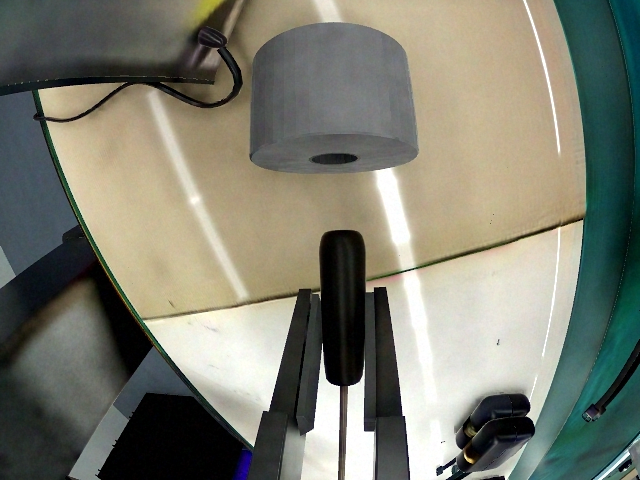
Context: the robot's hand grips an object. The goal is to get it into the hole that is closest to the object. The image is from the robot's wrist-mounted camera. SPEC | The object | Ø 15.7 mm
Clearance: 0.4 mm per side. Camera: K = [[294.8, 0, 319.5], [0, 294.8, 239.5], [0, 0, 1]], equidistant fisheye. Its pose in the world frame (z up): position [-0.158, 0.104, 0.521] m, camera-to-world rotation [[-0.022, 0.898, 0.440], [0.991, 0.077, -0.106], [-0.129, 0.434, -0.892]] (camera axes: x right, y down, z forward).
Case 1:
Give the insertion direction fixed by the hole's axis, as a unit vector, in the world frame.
[-0.91, -0.10, -0.39]

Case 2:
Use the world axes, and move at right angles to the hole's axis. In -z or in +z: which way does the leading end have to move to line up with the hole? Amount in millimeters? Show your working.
Move right ≈ -1.5 mm, along [-0.08, 0.99, -0.08]
Move away from the camera ≈ 5.3 mm, along [0.40, -0.04, -0.92]
z: -1.5 × -0.08 + 5.3 × -0.92 = -4.8 mm
Answer: -z, 4.8 mm

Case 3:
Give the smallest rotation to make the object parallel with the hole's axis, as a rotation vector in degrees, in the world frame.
[0, 5, 0]

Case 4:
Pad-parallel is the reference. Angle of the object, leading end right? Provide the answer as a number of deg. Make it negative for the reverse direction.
1

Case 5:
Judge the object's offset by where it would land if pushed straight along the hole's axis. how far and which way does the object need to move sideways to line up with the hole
1.5 mm left

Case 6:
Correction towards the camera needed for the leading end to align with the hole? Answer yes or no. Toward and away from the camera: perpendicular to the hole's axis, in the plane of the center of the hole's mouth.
no

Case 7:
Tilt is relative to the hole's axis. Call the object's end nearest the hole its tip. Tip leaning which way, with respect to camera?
Away from the camera.

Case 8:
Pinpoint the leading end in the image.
[341, 230]

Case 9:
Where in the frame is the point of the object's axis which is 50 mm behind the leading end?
[344, 372]

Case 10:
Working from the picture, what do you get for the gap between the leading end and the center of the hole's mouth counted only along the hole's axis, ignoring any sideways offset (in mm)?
25.7 mm

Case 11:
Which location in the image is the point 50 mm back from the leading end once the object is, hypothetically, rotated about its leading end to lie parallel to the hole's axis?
[344, 367]

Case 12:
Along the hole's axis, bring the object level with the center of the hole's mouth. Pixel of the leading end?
[338, 155]
